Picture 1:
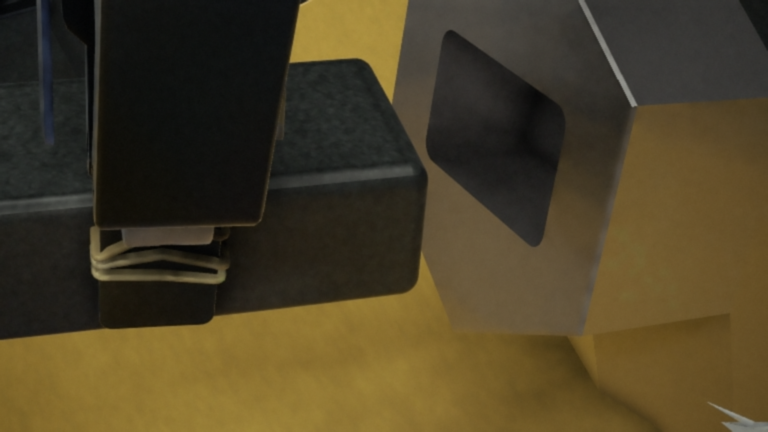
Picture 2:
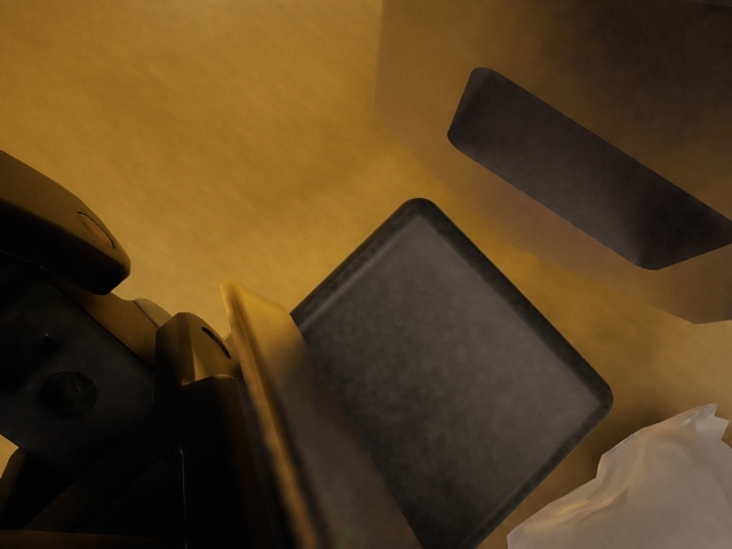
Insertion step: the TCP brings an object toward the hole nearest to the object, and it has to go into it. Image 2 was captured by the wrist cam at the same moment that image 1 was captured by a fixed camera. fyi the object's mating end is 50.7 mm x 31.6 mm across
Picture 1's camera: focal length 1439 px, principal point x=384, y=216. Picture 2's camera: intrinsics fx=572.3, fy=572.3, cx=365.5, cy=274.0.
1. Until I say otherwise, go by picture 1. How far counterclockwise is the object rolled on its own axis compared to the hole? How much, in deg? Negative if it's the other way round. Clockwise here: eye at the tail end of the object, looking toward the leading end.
-6.6

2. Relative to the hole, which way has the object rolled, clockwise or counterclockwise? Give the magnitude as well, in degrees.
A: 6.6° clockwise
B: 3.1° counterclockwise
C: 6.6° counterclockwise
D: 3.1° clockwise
A

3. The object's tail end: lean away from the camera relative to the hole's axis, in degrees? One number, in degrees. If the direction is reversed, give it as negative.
13.4

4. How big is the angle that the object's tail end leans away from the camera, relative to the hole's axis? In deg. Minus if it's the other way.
13.4

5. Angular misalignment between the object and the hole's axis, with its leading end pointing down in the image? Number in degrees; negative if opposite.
-0.6

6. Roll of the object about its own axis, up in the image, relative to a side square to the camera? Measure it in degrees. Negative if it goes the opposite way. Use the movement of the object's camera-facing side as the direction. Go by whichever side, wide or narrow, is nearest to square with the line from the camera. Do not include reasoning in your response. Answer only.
-34.3

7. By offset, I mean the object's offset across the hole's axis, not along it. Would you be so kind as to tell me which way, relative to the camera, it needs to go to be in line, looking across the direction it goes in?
Toward the camera
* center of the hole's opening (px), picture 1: x=490, y=134
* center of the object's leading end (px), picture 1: x=395, y=170
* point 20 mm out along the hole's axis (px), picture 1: x=412, y=140
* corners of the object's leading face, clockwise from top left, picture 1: x=371, y=56, x=434, y=174, x=421, y=292, x=363, y=167
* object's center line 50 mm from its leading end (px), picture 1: x=163, y=191
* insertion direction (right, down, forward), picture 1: [0.88, -0.09, 0.47]
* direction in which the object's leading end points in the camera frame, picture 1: [0.96, -0.10, 0.26]
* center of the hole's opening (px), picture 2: x=573, y=180
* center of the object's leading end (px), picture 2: x=503, y=291
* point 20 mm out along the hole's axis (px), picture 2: x=518, y=268
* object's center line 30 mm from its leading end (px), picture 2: x=390, y=402
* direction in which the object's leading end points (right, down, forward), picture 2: [0.72, -0.70, 0.03]
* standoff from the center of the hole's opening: 23.5 mm
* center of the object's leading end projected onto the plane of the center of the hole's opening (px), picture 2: x=565, y=194
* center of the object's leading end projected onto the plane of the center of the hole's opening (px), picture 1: x=487, y=162
